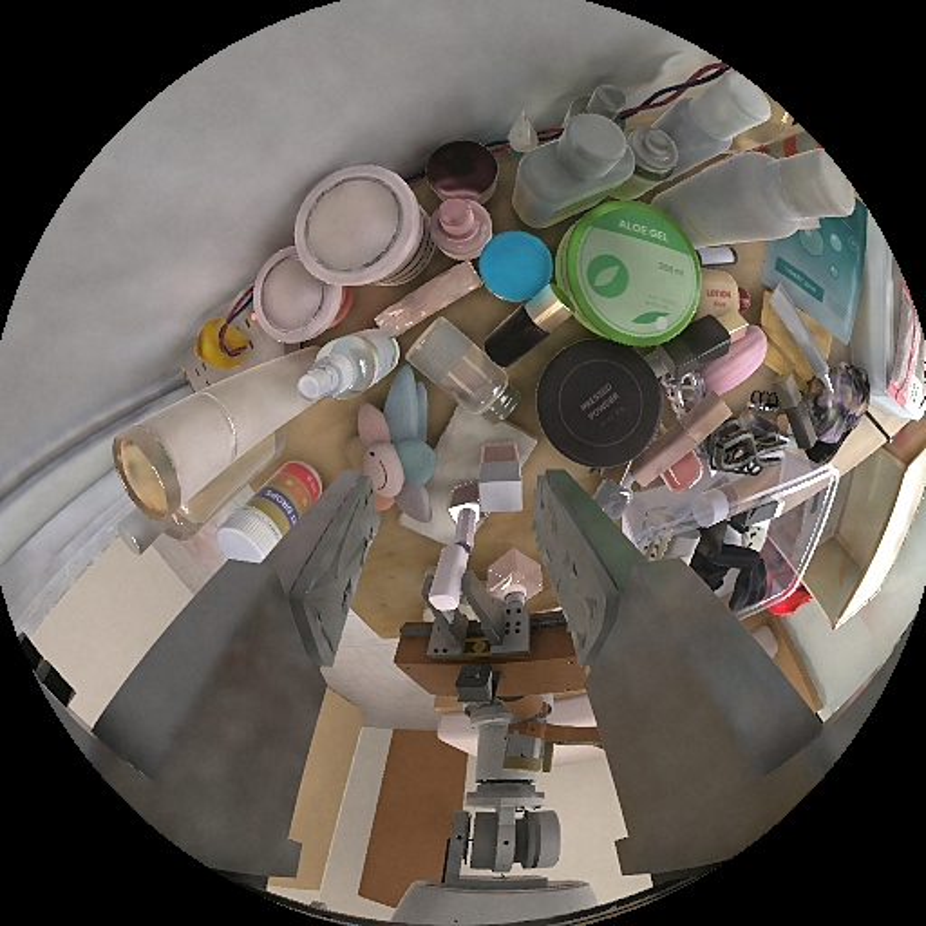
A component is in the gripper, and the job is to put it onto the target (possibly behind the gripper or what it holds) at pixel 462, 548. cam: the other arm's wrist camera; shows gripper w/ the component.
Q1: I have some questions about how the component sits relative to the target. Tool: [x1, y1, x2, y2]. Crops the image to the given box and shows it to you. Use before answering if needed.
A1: [370, 470, 560, 660]
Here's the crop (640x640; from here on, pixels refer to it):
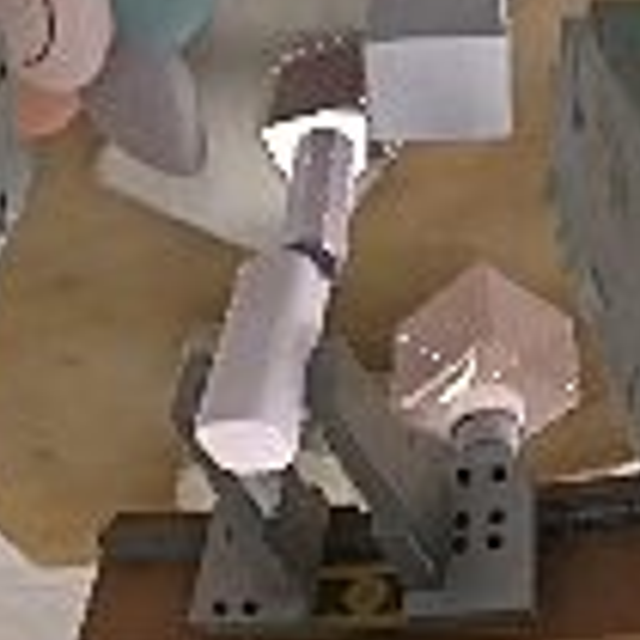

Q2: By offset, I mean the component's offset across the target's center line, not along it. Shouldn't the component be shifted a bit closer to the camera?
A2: Yes

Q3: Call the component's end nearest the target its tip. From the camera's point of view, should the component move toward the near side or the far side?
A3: Toward the near side.

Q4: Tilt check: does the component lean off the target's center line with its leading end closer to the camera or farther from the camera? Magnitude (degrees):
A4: 2 deg closer

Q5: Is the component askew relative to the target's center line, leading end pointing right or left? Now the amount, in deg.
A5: 3 deg right

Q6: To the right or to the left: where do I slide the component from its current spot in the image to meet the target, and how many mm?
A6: To the right, 5 mm

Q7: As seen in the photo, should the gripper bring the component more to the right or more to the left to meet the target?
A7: It should bring it more to the right.
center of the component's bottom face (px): (284, 280)
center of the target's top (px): (310, 263)
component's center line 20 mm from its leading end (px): (267, 352)
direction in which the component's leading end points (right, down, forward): [0.15, -0.49, 0.86]
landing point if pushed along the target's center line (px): (286, 270)
